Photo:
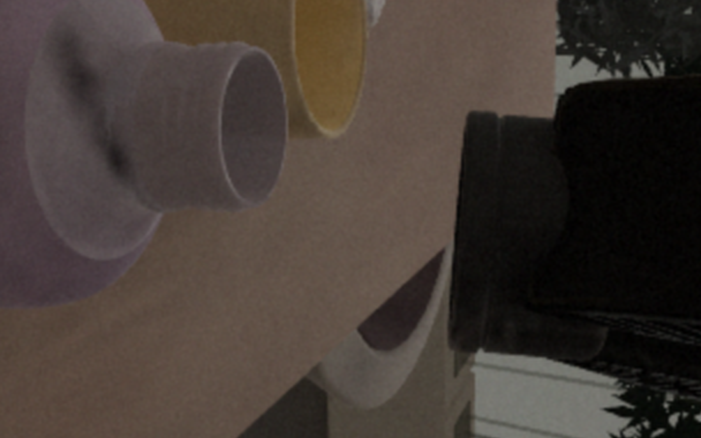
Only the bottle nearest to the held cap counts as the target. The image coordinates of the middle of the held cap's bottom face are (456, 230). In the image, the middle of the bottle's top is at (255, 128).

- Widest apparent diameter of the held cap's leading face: 241 px
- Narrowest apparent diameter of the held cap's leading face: 6 px
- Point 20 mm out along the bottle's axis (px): (386, 129)
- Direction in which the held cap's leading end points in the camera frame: [-0.96, -0.08, 0.26]
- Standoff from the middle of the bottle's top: 30.9 mm
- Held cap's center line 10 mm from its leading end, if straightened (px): (539, 235)
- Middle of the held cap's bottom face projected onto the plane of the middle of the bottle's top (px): (241, 216)
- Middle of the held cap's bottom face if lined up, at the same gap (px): (468, 130)
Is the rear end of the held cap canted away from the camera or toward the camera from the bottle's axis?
Away
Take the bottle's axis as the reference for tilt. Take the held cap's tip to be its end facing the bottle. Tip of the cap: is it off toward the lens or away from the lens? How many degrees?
Toward the lens, 14°
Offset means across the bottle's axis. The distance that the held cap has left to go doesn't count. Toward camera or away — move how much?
3.4 mm away from the camera.
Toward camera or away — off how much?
3.4 mm toward the camera.
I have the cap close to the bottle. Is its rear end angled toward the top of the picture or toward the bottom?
Bottom
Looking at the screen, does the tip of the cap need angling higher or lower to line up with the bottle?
Lower
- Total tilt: 14 degrees
